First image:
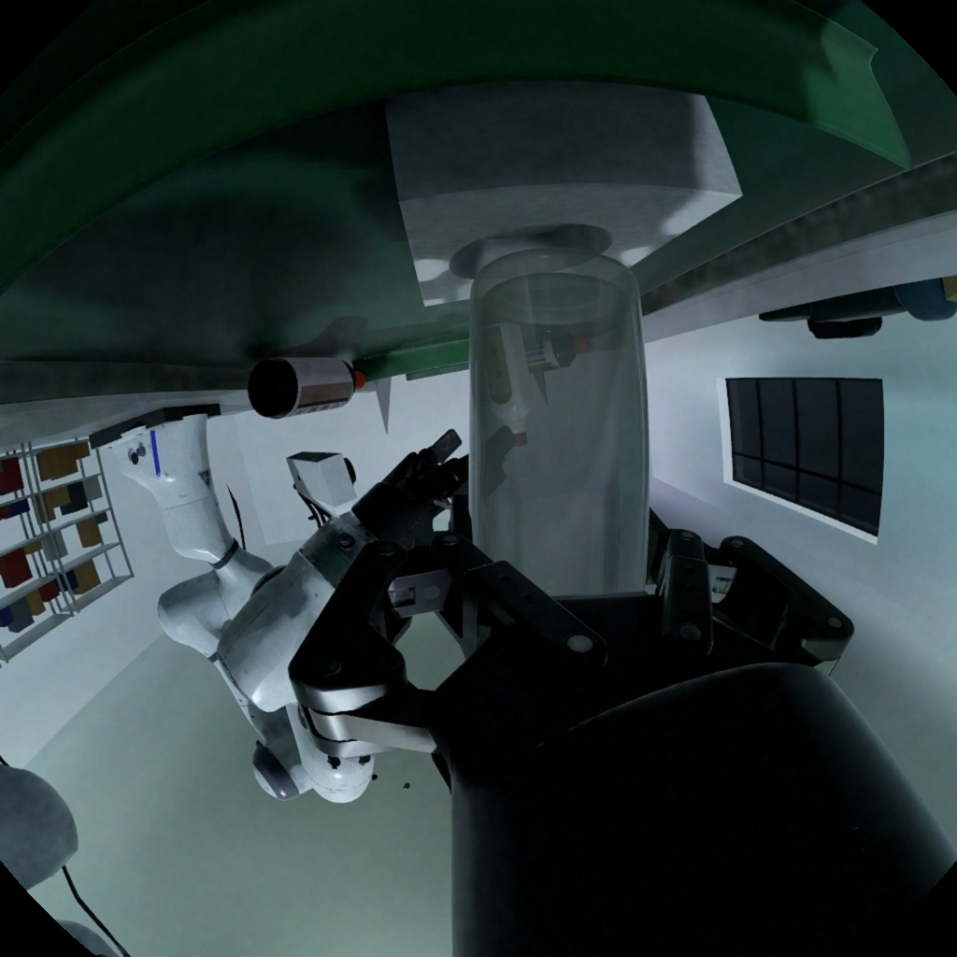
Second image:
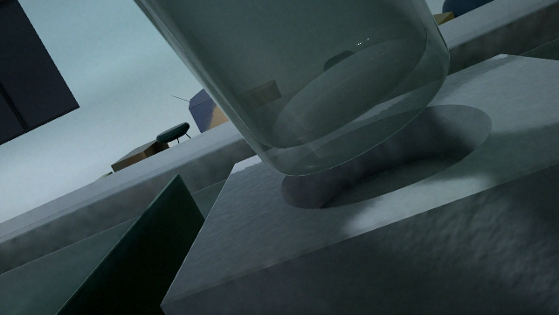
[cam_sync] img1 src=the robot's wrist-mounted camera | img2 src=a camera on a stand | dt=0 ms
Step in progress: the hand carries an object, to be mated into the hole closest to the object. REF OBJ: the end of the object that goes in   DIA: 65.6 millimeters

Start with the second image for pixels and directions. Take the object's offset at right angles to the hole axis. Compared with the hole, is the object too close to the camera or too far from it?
Too far
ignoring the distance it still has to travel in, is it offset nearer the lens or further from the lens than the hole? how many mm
further from the lens, 6 mm
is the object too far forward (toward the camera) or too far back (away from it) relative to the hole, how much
too far back, 6 mm
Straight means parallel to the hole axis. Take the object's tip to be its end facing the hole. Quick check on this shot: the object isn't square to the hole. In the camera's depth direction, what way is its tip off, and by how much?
Away from the camera, 11.3°
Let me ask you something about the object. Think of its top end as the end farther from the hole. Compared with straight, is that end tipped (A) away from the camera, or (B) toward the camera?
B
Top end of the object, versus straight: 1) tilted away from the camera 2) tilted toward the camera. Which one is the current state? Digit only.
2
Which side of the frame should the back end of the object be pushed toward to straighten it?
Right
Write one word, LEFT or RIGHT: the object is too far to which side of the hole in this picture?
LEFT
